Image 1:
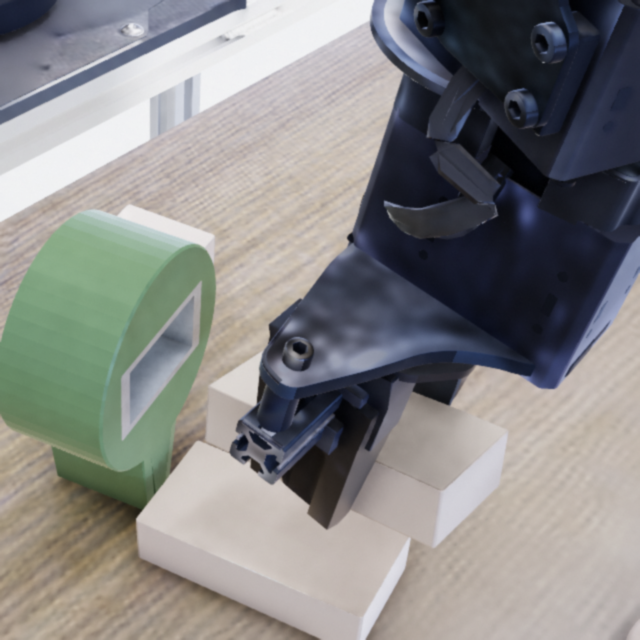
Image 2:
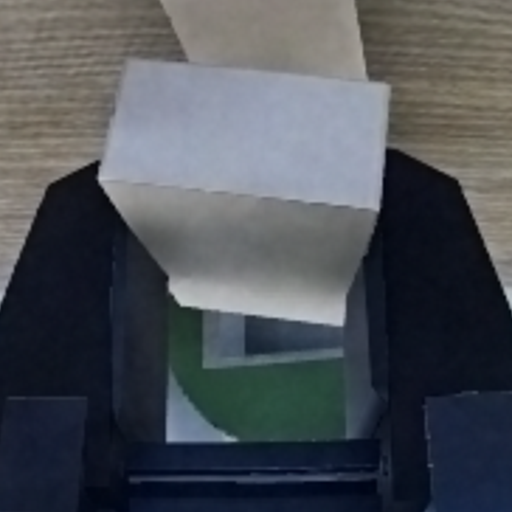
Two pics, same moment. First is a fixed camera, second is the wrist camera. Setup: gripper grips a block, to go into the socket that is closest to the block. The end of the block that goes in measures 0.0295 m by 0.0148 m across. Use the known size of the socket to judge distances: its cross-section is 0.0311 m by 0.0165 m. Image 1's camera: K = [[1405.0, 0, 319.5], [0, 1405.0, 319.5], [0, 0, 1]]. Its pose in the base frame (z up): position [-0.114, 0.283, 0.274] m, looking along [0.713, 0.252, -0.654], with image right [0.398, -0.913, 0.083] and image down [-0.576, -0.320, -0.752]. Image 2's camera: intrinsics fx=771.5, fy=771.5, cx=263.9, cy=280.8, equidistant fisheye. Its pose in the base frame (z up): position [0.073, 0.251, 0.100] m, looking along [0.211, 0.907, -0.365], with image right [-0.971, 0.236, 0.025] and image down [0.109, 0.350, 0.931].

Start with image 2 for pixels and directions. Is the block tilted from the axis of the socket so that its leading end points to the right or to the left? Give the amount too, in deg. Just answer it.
11° left
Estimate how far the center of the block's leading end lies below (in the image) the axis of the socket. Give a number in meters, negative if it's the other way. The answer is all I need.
0.0000
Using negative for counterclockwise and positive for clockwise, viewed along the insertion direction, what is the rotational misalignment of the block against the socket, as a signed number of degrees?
+10°
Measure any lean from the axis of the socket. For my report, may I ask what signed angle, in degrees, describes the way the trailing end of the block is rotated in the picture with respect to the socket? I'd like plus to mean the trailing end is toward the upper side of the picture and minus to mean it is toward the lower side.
-7°
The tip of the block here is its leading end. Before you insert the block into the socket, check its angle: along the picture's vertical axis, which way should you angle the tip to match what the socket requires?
Down
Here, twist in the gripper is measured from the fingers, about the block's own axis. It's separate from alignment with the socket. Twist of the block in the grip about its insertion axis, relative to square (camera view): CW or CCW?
CW
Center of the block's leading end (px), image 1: [244, 387]
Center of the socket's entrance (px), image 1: [162, 359]
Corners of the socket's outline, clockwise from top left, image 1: [194, 295], [192, 346], [129, 425], [129, 373]
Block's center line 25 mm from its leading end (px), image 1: [334, 427]
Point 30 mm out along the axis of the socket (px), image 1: [278, 402]
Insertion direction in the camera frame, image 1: [-0.91, -0.32, 0.25]
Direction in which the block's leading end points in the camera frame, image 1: [-0.83, -0.33, 0.46]
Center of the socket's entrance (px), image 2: [293, 312]
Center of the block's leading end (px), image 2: [267, 275]
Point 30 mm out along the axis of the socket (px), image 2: [257, 256]
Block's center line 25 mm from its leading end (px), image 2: [260, 232]
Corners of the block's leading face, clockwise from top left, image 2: [193, 227], [354, 246], [344, 326], [179, 306]
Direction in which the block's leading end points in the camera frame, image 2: [0.05, 0.25, 0.97]
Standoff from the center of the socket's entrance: 0.0211 m
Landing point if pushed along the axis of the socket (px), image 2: [291, 313]
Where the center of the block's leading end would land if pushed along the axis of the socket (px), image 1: [163, 357]
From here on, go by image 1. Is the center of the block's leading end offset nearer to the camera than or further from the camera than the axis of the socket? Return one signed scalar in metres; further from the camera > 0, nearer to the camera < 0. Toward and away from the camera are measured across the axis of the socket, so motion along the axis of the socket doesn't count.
0.0003
